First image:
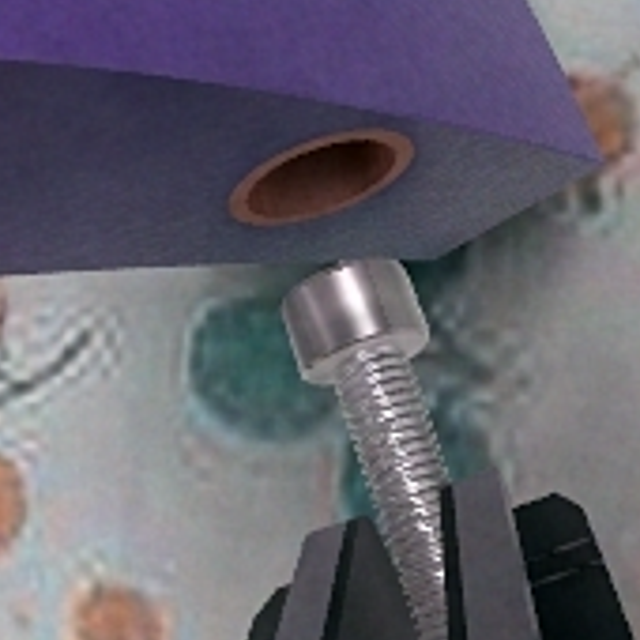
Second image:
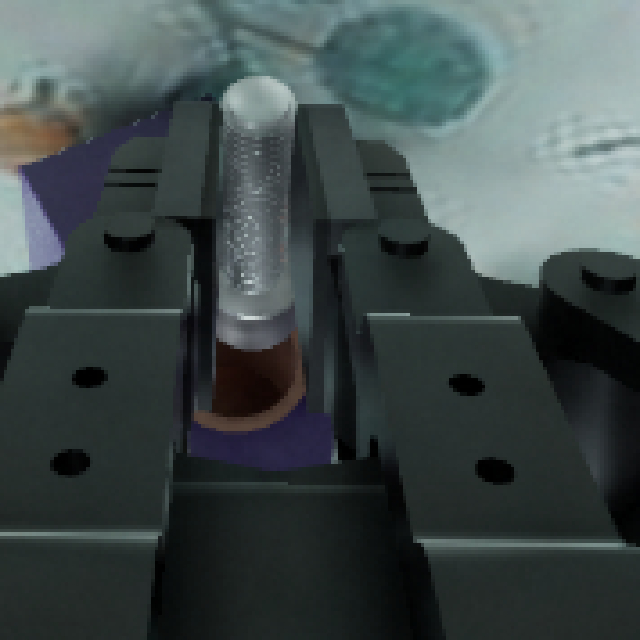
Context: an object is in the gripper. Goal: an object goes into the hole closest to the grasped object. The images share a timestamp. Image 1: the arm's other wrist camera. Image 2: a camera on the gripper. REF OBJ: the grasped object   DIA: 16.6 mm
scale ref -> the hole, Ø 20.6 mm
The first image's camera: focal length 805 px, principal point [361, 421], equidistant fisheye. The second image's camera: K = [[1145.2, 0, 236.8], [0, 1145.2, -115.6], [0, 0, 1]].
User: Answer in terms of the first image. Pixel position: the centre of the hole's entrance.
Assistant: [322, 180]
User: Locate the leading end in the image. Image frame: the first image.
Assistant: [342, 287]
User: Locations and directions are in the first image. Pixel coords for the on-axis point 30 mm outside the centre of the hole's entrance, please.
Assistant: [398, 395]
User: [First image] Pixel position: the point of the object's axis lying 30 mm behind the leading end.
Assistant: [419, 511]
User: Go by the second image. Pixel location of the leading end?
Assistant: [251, 302]
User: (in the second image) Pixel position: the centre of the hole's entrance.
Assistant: [234, 358]
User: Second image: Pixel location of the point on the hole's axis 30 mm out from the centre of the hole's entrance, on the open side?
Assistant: [240, 239]
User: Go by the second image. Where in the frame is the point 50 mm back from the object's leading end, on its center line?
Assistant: [259, 102]
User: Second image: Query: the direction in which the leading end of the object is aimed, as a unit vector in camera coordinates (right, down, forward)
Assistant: [-0.01, 0.76, 0.65]
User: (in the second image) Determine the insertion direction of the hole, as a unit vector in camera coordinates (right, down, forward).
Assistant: [-0.03, 0.83, 0.56]
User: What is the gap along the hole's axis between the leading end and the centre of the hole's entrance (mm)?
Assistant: 14.4 mm
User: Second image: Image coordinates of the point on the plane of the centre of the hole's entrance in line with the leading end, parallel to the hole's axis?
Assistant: [248, 356]
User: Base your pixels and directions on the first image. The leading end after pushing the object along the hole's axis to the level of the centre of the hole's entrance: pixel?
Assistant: [307, 188]
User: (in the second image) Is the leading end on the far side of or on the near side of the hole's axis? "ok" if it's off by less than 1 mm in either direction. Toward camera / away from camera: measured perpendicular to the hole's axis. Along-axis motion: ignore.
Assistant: ok
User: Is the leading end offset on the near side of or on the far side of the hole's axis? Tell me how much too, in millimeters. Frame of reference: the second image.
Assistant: far side, 0.5 mm
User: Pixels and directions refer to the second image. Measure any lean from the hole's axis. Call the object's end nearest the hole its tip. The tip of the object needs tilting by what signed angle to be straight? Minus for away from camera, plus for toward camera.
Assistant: +7°
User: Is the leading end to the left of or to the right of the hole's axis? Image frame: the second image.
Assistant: right
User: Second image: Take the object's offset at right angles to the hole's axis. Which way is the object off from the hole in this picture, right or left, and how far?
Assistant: Right, 2.3 mm
